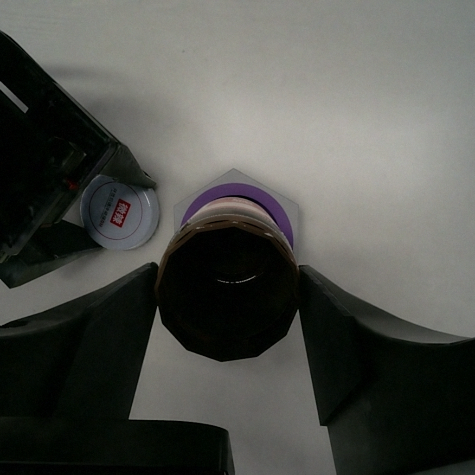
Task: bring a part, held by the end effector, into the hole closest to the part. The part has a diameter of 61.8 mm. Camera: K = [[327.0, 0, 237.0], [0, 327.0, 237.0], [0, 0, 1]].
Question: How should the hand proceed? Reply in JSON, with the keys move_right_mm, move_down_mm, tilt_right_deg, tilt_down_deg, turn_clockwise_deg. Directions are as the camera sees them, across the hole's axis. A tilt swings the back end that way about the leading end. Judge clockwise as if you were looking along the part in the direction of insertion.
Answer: {"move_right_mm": -0.6, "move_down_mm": 0.4, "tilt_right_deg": -11, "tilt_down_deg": -5, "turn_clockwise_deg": 0}
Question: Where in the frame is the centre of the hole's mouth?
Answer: (234, 241)
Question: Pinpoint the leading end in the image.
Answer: (231, 243)
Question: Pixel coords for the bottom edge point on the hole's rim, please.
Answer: (234, 287)
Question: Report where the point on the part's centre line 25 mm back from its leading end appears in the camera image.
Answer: (231, 252)
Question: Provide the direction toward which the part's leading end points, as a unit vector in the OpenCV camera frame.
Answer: [0.00, -0.19, 0.98]
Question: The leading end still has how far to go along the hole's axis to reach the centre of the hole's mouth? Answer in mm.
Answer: Hard to tell from nearly end-on: about 0 to 20 mm. A side view would help.
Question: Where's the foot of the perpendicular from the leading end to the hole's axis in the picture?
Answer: (230, 243)
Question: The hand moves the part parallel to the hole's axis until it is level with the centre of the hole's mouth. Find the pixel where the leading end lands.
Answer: (235, 241)
